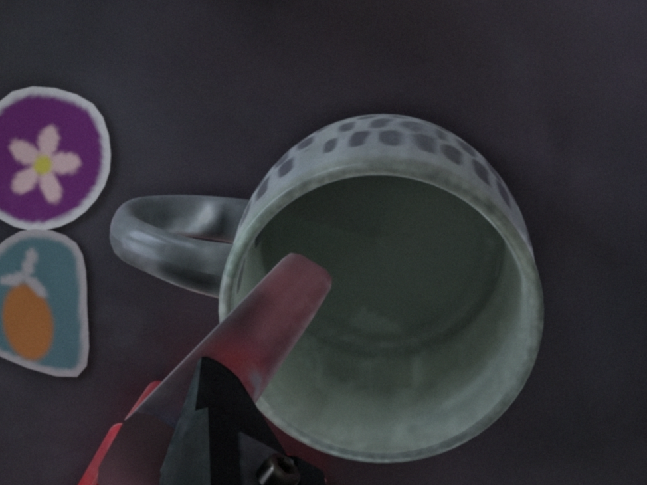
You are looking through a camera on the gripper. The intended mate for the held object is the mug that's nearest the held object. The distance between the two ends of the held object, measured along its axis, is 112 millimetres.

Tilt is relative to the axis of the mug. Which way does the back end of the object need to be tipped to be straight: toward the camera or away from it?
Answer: The back end needs to be tipped away from the camera.
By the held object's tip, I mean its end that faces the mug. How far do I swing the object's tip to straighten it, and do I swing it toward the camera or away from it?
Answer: 3°, toward the camera
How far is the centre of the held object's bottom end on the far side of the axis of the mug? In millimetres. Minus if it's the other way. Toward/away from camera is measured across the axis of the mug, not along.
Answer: -16.2
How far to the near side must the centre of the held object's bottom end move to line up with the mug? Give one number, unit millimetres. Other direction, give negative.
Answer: -16.2
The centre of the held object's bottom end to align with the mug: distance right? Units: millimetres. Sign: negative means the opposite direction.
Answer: 23.0
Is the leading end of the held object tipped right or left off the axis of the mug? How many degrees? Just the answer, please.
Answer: right, 7°
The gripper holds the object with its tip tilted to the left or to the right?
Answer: The tip is tilted to the right.
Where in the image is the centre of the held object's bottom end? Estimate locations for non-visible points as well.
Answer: (298, 287)
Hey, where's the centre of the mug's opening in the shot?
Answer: (377, 319)
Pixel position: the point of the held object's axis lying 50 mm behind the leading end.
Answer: (251, 345)
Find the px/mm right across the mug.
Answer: 3.4
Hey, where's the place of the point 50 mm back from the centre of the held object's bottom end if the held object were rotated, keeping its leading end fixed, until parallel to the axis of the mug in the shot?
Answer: (276, 363)
